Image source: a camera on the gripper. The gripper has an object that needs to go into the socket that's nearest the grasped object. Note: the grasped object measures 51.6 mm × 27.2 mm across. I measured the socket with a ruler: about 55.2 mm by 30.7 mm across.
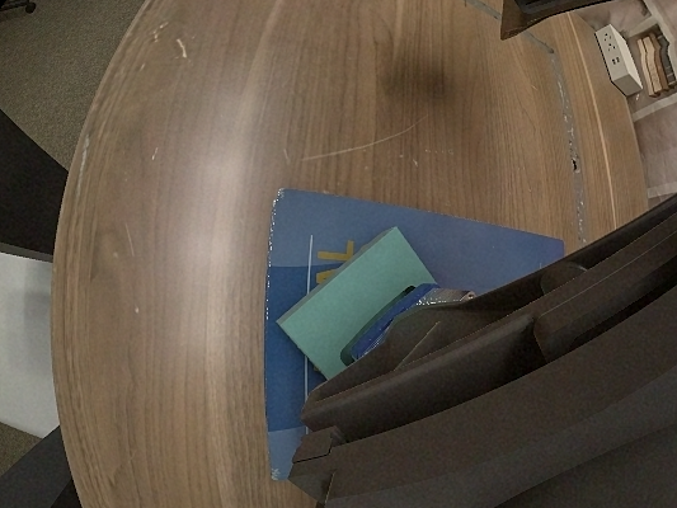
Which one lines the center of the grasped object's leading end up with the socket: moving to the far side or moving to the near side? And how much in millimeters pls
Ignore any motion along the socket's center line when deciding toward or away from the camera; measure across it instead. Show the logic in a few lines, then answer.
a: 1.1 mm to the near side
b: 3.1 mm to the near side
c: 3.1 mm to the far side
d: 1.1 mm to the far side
Leading end at (400, 332), socket at (392, 337)
Gap along the axis ≈ 8.9 mm
Pushed straight in, it lands at (392, 330)
Its miss has a component of 2.0 px to the near side
Scale that way ≈ 1.74 px/mm
Offset = 2.0 / 1.74 = 1.1 mm
Answer: d
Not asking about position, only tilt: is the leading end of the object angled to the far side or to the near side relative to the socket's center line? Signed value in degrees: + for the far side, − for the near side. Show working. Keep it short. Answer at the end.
Leading end at (400, 332)
10 mm back along its center line: (410, 336)
If it were straight, that would be at (410, 334)
The difference has a component of 0.1 px to the near side
At about 1.88 px/mm, that's 0.1 / 1.88 = 0.1 mm
Its rear end leans asin(0.1 / 10) = 1° that way, so its leading end points to the far side
Answer: 1
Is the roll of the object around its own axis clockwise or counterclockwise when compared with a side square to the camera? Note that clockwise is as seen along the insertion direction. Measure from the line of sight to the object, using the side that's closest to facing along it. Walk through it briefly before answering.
Across its leading end, its midline runs from (361, 368) to (436, 298)
Square to the camera, that would run from (381, 380) to (418, 283)
So it's rolled about 29° clockwise
Answer: clockwise
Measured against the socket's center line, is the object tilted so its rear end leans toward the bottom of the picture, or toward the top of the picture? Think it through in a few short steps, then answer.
Leading end at (400, 332)
10 mm back along its center line: (410, 336)
If it were straight, that would be at (410, 334)
The difference has a component of 1.5 px toward the bottom of the picture
At about 2.16 px/mm, that's 1.5 / 2.16 = 0.7 mm
Its rear end leans asin(0.7 / 10) = 4° that way, so its leading end points toward the top of the picture
Answer: down
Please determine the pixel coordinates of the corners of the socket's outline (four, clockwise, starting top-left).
(334, 353), (411, 280), (442, 322), (373, 395)
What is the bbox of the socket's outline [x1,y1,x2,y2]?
[334, 280, 442, 395]
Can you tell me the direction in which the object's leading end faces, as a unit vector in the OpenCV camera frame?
[-0.45, 0.02, 0.89]
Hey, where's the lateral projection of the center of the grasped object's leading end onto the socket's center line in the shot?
(400, 339)
